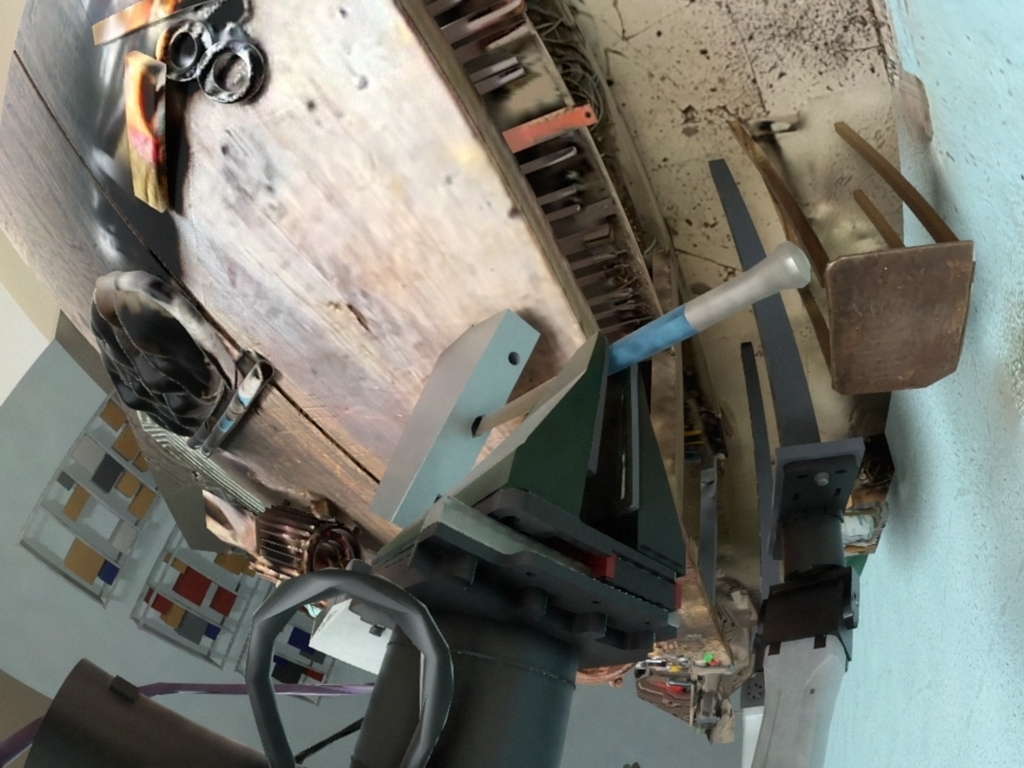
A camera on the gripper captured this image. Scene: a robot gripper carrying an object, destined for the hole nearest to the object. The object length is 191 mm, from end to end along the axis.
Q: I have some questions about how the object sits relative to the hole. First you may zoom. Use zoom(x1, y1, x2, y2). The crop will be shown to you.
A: zoom(450, 370, 550, 470)
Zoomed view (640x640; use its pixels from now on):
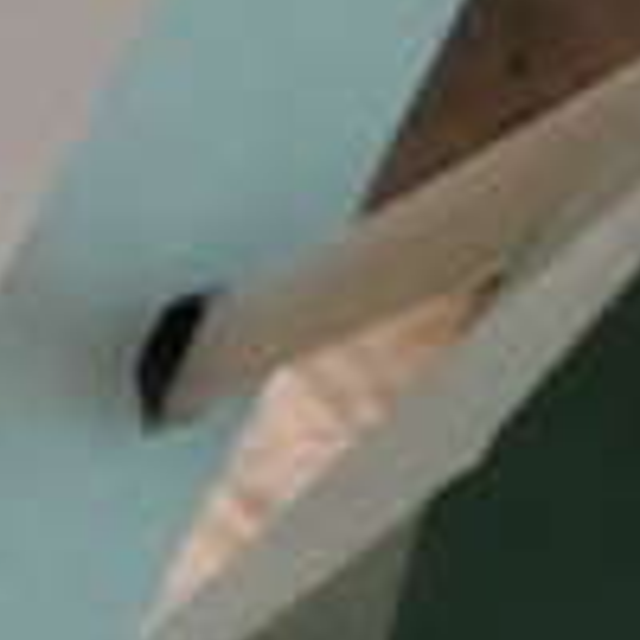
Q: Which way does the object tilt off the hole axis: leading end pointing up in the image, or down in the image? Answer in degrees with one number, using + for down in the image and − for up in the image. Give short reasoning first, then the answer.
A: Leading end at (184, 367)
50 mm back along its center line: (484, 216)
If it were straight, that would be at (498, 332)
The difference has a component of 117.8 px up in the image
At about 13.68 px/mm, that's 117.8 / 13.68 = 8.6 mm
Its back end leans asin(8.6 / 50) = 10° that way, so its leading end points down in the image
Final answer: 10
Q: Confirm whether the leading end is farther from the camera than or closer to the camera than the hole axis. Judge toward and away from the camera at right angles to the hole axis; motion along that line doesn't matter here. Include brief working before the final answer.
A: Leading end at (184, 367), hole at (185, 359)
Gap along the axis ≈ 3.2 mm
Pushed straight in, it lands at (168, 369)
Its miss has a component of 18.0 px closer to the camera
Scale that way ≈ 10.03 px/mm
Offset = 18.0 / 10.03 = 1.8 mm
Final answer: closer
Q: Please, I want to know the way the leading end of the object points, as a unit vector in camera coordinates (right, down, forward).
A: [-0.50, 0.30, 0.81]
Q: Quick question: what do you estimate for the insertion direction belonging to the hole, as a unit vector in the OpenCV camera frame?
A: [-0.52, 0.13, 0.84]
